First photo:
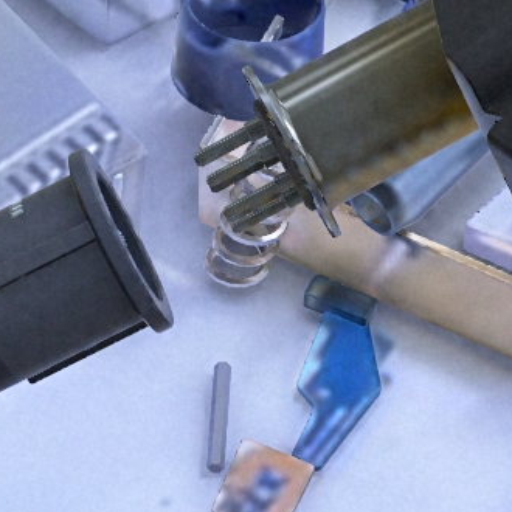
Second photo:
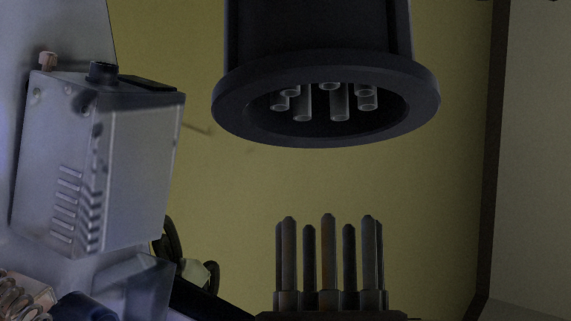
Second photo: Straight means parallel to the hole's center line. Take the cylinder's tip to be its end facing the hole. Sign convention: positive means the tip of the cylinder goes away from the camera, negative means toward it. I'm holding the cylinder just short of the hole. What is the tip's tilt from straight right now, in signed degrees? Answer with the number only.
-4
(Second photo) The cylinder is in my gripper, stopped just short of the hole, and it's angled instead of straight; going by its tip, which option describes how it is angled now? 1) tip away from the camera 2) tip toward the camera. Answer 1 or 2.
2
